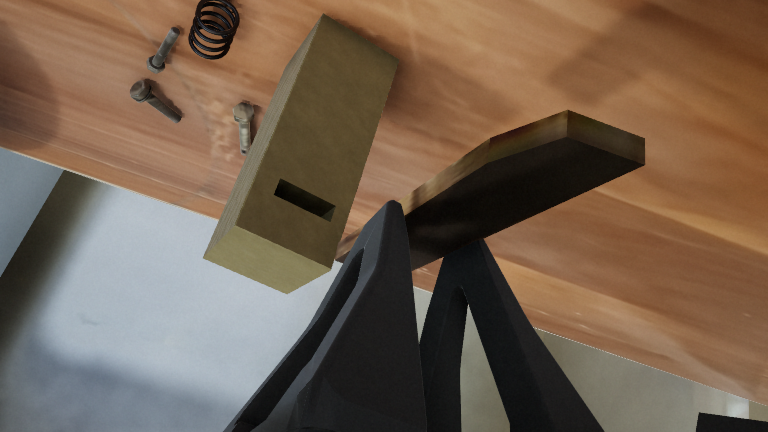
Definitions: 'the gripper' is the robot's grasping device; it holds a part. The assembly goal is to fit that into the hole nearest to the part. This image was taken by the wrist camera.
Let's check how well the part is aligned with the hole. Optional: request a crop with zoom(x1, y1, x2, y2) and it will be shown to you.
zoom(230, 100, 550, 420)
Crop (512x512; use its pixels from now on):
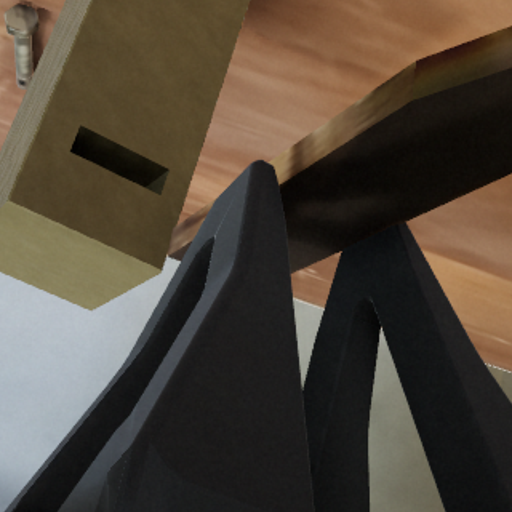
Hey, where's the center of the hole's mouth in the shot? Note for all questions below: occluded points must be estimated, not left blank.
[121, 160]
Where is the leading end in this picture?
[215, 259]
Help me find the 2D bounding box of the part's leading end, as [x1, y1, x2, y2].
[165, 228, 263, 288]
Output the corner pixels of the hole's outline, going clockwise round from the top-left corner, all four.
[80, 125], [169, 169], [160, 195], [69, 151]
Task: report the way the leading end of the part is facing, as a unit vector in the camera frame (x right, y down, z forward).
[-0.47, 0.31, 0.83]
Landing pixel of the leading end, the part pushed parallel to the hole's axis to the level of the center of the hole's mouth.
[178, 278]
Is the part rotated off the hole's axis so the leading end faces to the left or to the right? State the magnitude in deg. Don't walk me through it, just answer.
Right, 1 degree
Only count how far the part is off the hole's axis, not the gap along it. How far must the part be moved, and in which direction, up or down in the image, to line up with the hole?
24 mm up
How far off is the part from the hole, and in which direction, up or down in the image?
24 mm down
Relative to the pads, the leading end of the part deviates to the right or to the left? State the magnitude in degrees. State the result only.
0 degrees
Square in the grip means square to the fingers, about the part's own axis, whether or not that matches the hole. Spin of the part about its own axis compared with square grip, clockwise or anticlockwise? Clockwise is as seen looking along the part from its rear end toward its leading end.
Anticlockwise
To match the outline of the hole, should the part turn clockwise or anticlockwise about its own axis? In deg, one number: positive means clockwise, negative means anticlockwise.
6
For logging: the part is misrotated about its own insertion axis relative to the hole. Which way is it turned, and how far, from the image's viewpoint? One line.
counterclockwise 6 degrees
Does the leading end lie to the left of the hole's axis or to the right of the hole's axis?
Right
